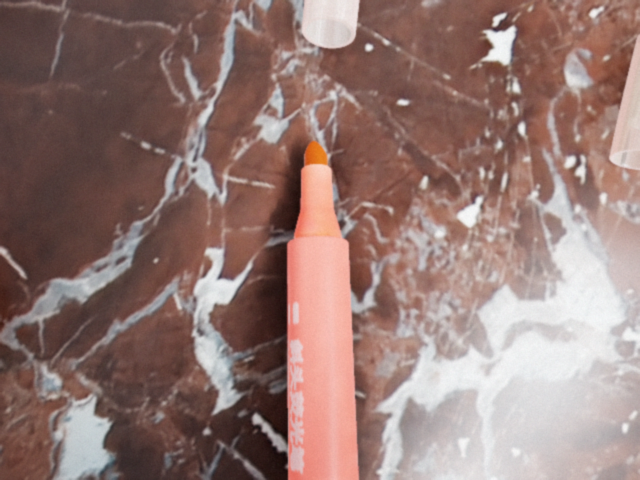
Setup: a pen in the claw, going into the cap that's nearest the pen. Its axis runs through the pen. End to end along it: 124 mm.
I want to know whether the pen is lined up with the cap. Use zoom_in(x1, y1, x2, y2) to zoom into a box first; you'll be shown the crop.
zoom_in(160, 0, 460, 300)
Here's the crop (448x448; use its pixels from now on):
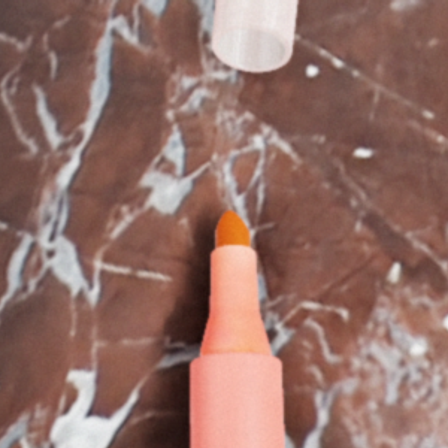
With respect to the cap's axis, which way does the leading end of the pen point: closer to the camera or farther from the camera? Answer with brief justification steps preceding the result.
If it were straight, the pen would be seen about 72° from end-on
It's seen about 63° from end-on
Its tail end leans 72 - 63 = 9° closer to the camera, so its leading end points farther from the camera
Answer: farther
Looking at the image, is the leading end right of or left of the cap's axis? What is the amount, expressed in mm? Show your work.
Leading end at (232, 216), cap at (251, 50)
Gap along the axis ≈ 30.3 mm
Pushed straight in, it lands at (250, 50)
Its miss has a component of 1.3 px left
Scale that way ≈ 5.64 px/mm
Offset = 1.3 / 5.64 = 0.2 mm
Answer: left, 0.2 mm
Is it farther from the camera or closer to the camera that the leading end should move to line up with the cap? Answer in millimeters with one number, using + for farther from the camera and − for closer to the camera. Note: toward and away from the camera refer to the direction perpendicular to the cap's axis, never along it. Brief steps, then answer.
Leading end at (232, 216), cap at (251, 50)
Gap along the axis ≈ 30.3 mm
Pushed straight in, it lands at (250, 50)
Its miss has a component of 0.8 px farther from the camera
Scale that way ≈ 3.33 px/mm
Offset = 0.8 / 3.33 = 0.2 mm
Answer: -0.2
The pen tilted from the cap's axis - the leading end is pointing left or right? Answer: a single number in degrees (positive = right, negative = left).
-7
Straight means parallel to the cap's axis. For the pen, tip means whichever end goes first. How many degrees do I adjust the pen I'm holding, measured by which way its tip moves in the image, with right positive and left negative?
7°
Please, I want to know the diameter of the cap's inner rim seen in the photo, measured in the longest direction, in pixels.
63 px
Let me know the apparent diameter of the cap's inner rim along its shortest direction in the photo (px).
37 px
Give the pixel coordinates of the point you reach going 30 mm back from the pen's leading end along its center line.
(236, 386)
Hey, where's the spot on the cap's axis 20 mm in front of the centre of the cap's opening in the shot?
(240, 158)
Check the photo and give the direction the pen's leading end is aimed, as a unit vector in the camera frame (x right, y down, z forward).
[-0.02, -0.97, 0.25]
